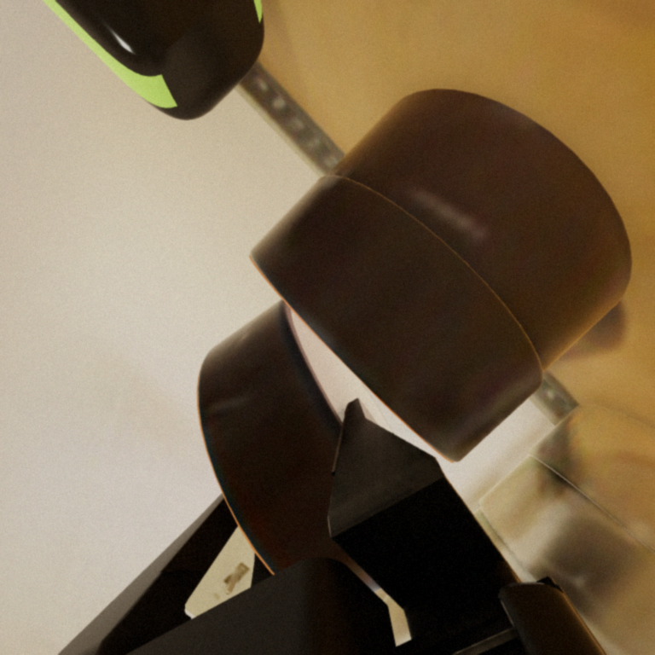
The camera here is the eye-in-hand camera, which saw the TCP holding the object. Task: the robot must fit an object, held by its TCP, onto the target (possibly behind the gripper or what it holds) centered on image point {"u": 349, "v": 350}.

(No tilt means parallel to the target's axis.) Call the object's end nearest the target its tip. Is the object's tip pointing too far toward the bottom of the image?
Yes
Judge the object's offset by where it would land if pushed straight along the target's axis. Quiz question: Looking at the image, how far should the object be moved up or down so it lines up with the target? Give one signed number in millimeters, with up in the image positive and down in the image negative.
+23.3 mm
